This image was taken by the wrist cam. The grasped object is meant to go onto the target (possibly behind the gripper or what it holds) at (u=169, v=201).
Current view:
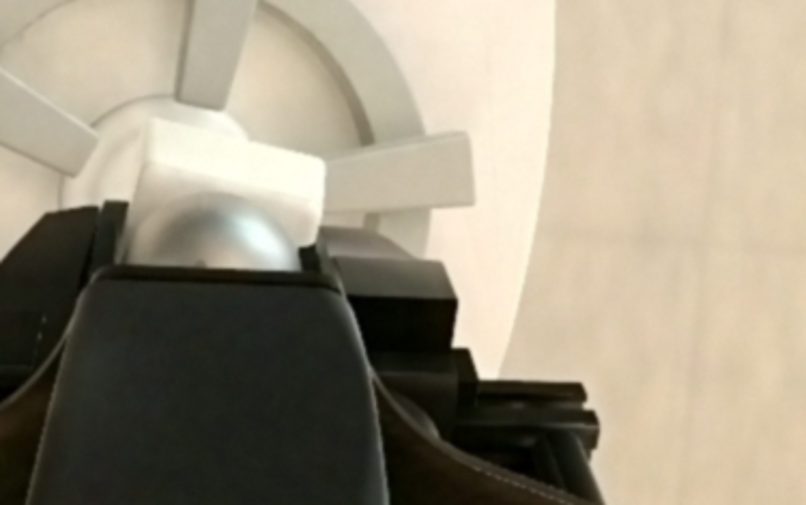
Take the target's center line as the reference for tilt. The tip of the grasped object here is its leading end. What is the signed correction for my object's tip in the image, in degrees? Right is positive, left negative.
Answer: -12°
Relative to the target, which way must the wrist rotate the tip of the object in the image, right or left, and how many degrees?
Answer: Left, 12 degrees
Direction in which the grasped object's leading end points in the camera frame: [-0.10, 0.04, 0.99]
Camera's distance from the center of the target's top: 29.1 cm
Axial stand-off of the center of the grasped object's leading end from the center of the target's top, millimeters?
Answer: Can't tell exactly when looking along the axis: probably 28 to 58 mm. A side view would help.
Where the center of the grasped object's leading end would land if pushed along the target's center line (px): x=169, y=201
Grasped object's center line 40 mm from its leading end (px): x=212, y=256
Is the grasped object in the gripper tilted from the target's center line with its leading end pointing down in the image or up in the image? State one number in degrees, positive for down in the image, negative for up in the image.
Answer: +1
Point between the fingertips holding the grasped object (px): x=206, y=264
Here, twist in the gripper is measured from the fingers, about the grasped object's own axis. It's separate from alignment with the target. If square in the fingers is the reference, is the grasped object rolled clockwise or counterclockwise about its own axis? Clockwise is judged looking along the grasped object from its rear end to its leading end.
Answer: Clockwise
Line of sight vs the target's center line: 12°
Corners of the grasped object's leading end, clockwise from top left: x=145, y=115, x=327, y=159, x=282, y=342, x=97, y=299
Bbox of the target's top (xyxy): [92, 125, 243, 277]
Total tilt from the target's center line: 12°
